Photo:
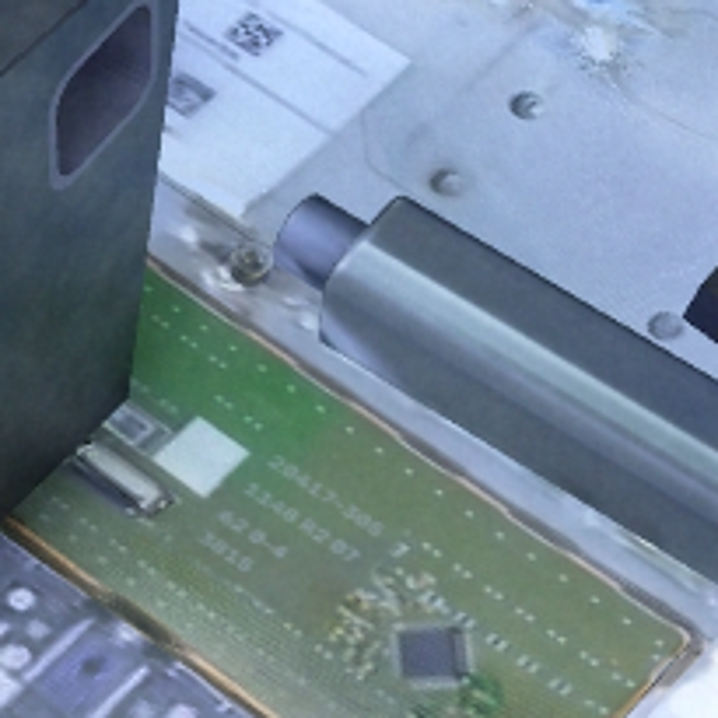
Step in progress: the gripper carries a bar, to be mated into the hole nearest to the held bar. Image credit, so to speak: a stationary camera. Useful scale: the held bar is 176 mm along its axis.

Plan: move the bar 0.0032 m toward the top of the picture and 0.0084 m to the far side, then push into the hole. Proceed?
Not yet. That move goes the wrong way. Move the bar 0.0032 m toward the top of the picture and 0.0084 m to the near side. Then guide it straight in.
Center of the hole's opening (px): (104, 91)
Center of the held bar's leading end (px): (294, 228)
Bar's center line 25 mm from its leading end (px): (470, 334)
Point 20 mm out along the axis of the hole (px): (243, 168)
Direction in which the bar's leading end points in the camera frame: [-0.77, -0.52, 0.37]
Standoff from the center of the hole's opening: 0.0263 m
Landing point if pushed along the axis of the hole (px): (114, 127)
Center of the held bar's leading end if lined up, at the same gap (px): (287, 192)
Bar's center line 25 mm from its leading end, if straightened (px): (473, 328)
